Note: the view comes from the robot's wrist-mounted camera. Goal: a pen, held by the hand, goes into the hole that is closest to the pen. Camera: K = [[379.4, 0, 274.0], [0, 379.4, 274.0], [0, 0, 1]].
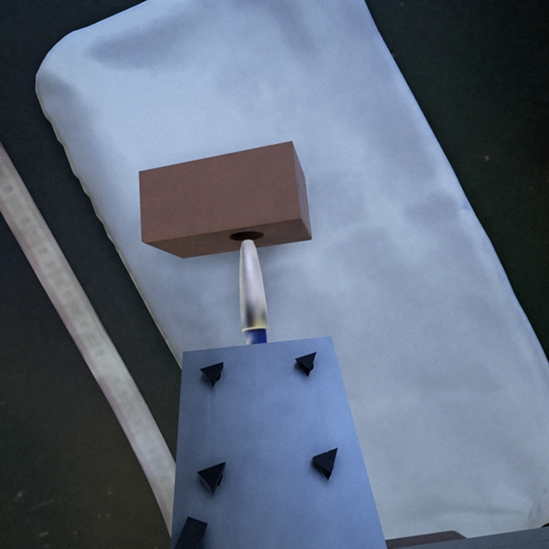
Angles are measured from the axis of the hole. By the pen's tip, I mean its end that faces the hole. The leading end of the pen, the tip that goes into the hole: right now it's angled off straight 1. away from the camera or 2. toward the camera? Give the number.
1
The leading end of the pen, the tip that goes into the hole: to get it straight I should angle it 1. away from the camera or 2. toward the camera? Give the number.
2
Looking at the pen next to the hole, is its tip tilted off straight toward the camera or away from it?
Its tip is tilted off away from the camera.
